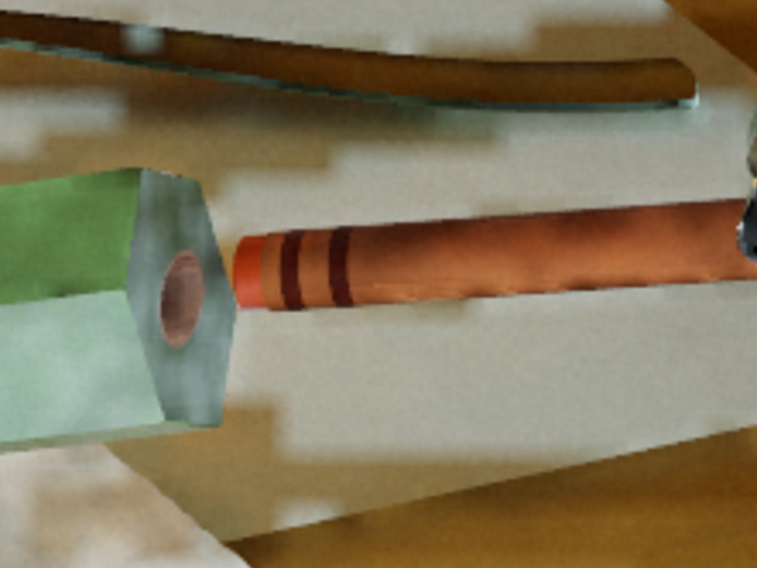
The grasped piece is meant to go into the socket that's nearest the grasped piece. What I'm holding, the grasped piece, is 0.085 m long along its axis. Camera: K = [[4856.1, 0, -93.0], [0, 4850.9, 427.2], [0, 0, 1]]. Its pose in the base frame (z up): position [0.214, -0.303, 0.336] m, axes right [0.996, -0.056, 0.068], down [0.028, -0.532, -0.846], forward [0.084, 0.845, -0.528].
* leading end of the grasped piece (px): (240, 274)
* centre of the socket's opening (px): (181, 298)
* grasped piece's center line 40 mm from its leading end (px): (632, 245)
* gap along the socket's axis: 7 mm
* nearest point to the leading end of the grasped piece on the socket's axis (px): (241, 290)
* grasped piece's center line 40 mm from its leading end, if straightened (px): (614, 224)
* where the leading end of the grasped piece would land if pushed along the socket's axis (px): (180, 281)
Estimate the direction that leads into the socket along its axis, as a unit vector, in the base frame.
[-0.85, 0.36, -0.38]
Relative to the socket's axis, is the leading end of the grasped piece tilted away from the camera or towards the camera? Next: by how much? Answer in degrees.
towards, 11.5°
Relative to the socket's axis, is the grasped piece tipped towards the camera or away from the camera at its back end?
away
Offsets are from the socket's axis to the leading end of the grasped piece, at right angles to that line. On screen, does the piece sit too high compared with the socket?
Yes
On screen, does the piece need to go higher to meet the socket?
No
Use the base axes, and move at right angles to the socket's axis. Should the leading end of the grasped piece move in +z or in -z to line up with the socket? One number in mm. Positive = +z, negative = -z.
-1
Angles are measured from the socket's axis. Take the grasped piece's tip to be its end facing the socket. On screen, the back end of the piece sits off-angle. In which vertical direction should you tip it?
Up
